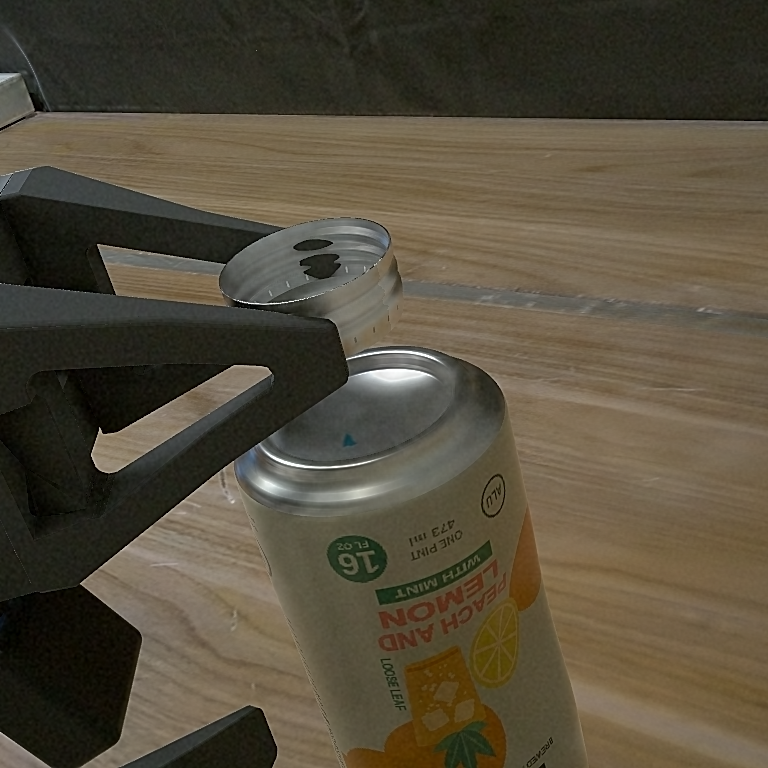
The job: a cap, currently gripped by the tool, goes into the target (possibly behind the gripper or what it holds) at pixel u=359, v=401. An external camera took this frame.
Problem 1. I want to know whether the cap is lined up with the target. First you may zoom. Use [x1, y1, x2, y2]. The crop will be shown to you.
[150, 160, 530, 540]
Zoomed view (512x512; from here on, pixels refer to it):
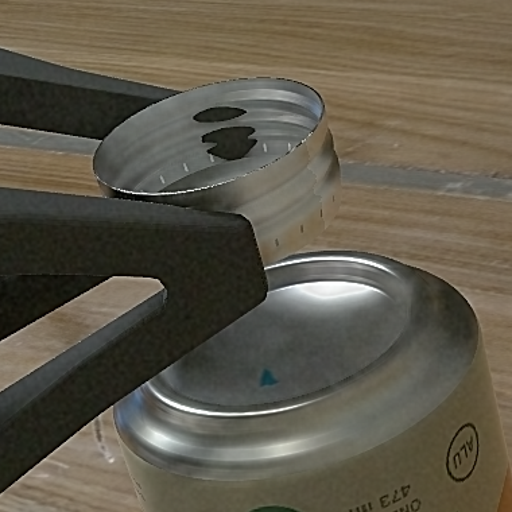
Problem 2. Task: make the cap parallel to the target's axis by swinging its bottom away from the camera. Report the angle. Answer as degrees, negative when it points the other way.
-1
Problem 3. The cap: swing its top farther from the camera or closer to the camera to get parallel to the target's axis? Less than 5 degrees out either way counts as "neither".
neither
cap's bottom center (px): (234, 222)
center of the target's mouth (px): (282, 326)
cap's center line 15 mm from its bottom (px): (210, 143)
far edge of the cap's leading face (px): (221, 175)
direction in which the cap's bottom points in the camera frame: [0.23, 0.83, 0.51]
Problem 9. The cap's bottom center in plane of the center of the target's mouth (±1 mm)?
no
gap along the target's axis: 22 mm
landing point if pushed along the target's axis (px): (267, 331)
